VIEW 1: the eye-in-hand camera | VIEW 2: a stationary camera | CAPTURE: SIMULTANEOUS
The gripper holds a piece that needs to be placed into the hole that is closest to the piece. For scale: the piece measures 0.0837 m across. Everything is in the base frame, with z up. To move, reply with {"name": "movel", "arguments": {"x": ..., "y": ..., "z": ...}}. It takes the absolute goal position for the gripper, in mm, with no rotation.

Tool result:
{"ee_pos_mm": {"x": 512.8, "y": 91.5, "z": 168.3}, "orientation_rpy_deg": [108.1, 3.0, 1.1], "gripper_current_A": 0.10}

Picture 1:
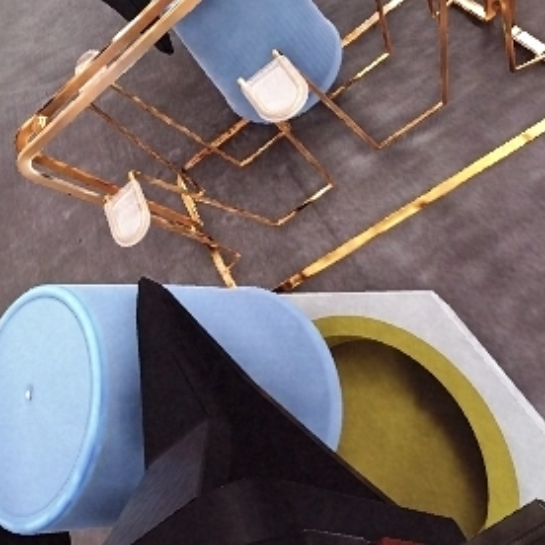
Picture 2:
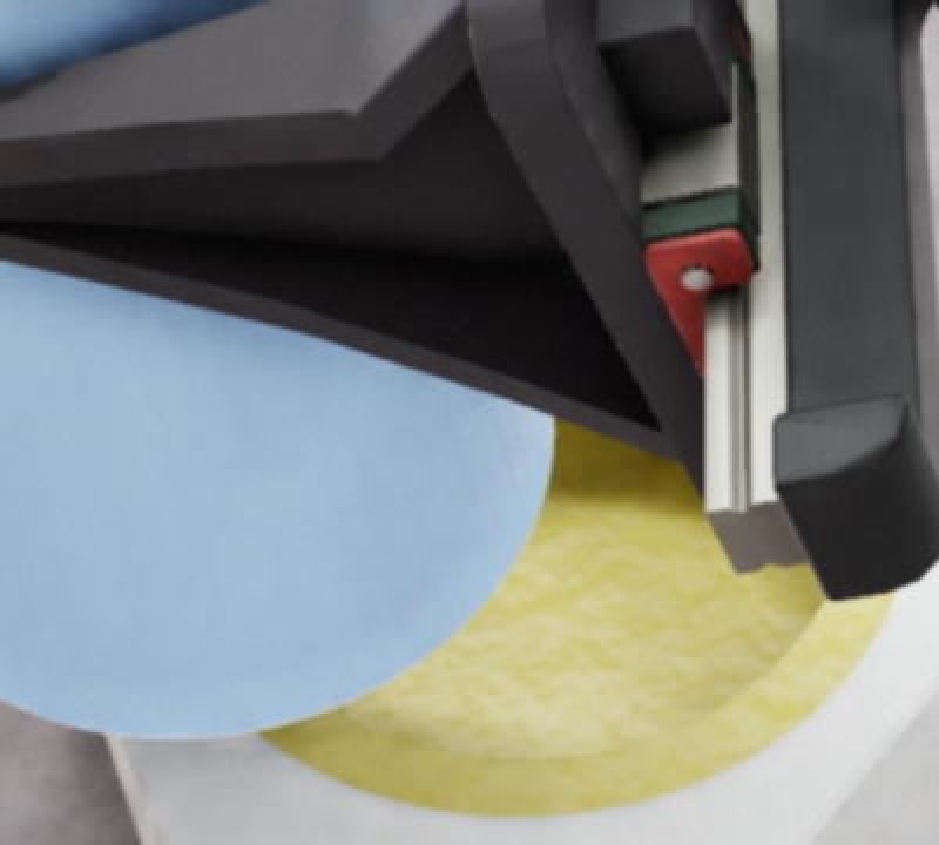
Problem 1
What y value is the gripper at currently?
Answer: 91.5
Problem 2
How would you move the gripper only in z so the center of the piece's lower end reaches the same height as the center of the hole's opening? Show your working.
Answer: Now at {"x": 512.8, "y": 91.5, "z": 168.3}
Move by {"x": 0.0, "y": 0.0, "z": -29.4}
x: 512.8 + 0.0 = 512.8
y: 91.5 + 0.0 = 91.5
z: 168.3 - 29.4 = 138.9
Answer: {"name": "movel", "arguments": {"x": 512.8, "y": 91.5, "z": 138.9}}
